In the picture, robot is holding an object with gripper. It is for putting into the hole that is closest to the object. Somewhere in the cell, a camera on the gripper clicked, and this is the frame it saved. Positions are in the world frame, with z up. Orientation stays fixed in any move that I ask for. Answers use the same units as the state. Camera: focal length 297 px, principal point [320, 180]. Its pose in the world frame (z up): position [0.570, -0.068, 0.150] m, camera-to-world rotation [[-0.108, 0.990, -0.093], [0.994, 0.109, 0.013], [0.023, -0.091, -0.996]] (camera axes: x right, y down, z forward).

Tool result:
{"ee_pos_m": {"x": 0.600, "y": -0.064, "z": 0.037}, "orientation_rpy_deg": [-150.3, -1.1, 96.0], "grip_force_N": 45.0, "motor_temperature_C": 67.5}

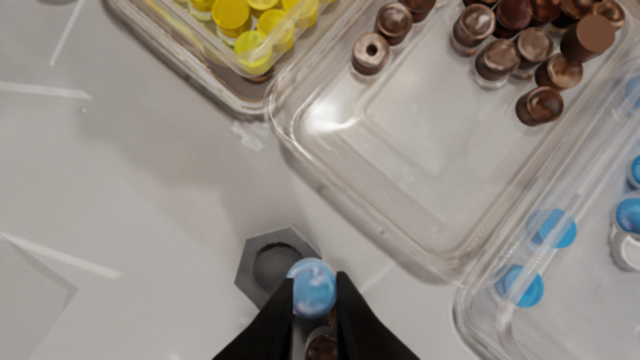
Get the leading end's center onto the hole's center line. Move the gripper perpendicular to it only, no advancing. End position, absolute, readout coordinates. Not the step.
{"x": 0.598, "y": -0.078, "z": 0.037}
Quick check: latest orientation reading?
[-150.3, -1.1, 96.0]
